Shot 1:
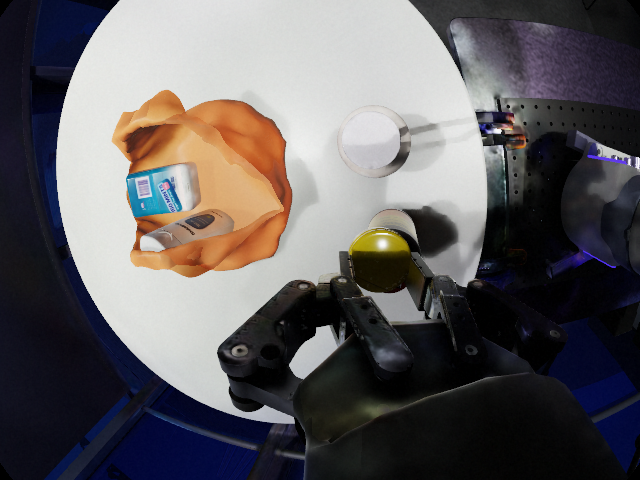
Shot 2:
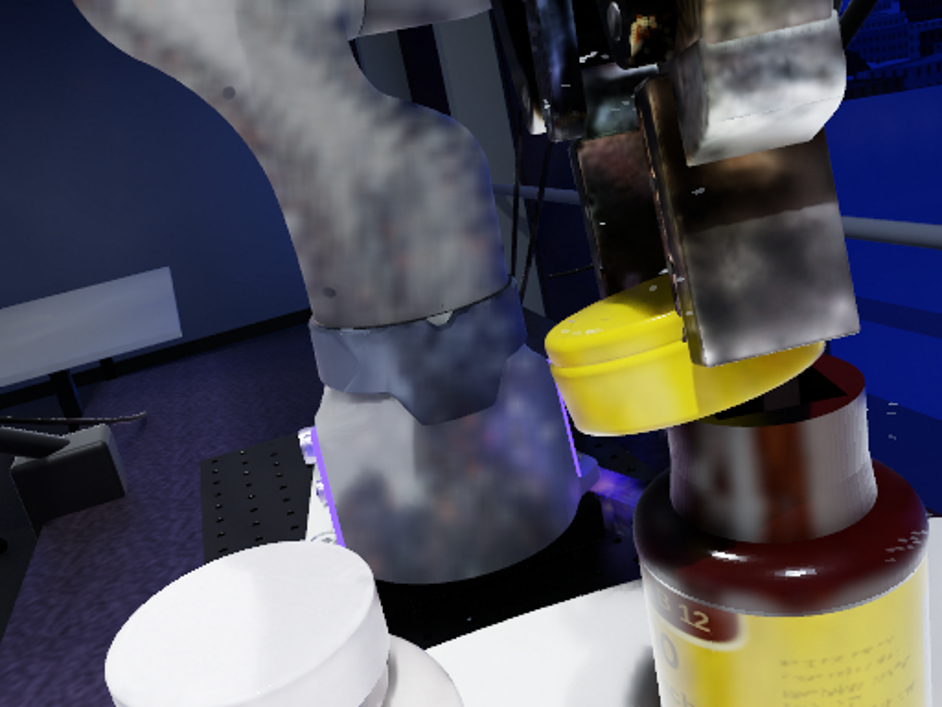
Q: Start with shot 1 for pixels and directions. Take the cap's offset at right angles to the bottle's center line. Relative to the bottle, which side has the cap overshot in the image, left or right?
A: Left
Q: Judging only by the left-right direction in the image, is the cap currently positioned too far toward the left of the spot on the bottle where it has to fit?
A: Yes
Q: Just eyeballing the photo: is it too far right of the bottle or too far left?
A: It's too far left.
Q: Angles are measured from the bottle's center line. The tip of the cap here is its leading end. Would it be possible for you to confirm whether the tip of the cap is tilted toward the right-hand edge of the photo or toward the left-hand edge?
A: It is tilted toward the left-hand edge.
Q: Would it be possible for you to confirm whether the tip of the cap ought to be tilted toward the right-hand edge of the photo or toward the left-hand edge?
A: It ought to be tilted toward the right-hand edge.
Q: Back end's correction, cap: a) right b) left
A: b
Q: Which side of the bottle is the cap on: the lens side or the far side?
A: the lens side
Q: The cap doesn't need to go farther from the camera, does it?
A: Yes, it does.
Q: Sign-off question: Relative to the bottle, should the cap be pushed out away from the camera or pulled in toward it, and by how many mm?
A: Out away from the camera, 14.3 mm
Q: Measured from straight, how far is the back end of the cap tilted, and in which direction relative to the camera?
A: 10°, toward the camera
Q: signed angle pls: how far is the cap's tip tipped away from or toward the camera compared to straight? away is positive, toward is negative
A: +10°
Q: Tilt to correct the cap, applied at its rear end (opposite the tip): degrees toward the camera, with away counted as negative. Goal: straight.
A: -10°
